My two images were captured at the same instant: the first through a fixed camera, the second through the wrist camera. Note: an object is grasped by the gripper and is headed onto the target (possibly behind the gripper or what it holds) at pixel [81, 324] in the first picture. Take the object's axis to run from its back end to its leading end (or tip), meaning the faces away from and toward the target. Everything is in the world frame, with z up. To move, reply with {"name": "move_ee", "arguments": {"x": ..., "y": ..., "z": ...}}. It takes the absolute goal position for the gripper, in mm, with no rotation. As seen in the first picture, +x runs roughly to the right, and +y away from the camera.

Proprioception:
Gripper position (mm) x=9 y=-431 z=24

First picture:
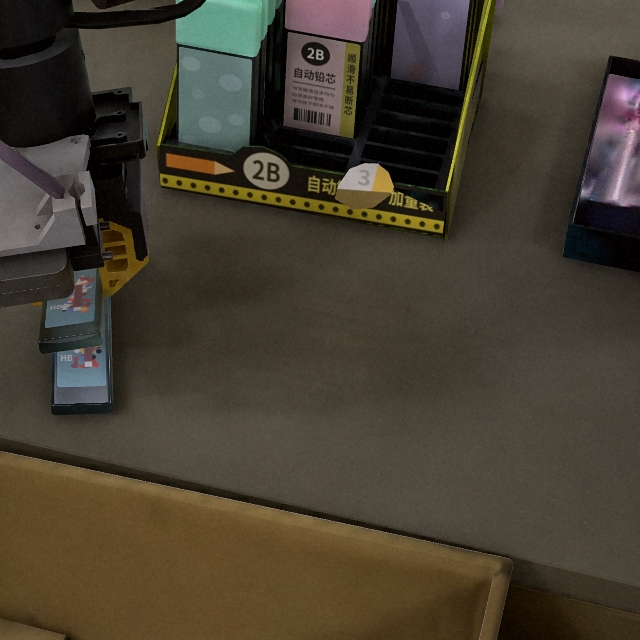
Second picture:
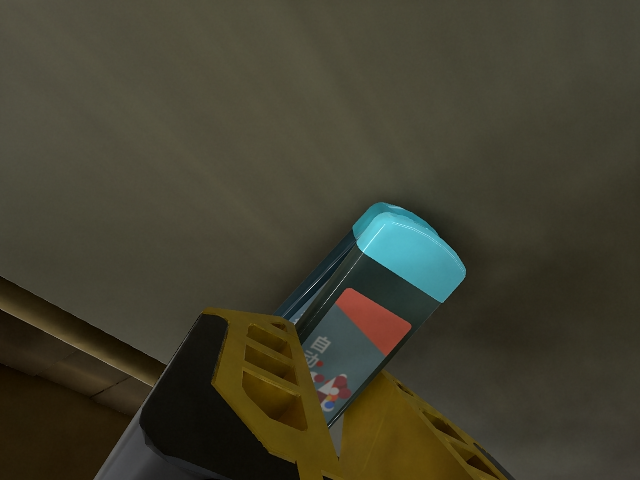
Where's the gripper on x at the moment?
9

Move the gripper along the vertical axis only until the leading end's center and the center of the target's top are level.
{"name": "move_ee", "arguments": {"x": 9, "y": -431, "z": 8}}
